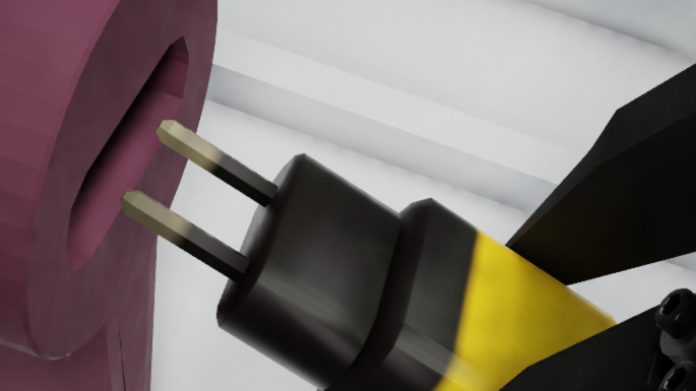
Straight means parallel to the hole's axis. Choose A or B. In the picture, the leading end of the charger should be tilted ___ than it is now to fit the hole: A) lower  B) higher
A
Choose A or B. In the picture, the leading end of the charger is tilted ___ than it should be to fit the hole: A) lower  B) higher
B
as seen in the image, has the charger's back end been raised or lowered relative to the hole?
it's been lowered.
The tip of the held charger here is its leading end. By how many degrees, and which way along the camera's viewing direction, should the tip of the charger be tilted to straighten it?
21° away from the camera
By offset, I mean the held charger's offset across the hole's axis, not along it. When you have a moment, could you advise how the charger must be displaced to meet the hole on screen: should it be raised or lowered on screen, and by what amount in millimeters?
Raised, 0.7 mm
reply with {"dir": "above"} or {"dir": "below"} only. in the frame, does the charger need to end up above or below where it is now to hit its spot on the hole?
{"dir": "above"}
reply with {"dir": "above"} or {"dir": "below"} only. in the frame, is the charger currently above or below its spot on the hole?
{"dir": "below"}
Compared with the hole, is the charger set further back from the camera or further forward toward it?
Further forward
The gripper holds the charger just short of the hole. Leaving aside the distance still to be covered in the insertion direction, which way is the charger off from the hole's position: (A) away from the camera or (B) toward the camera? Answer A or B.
B
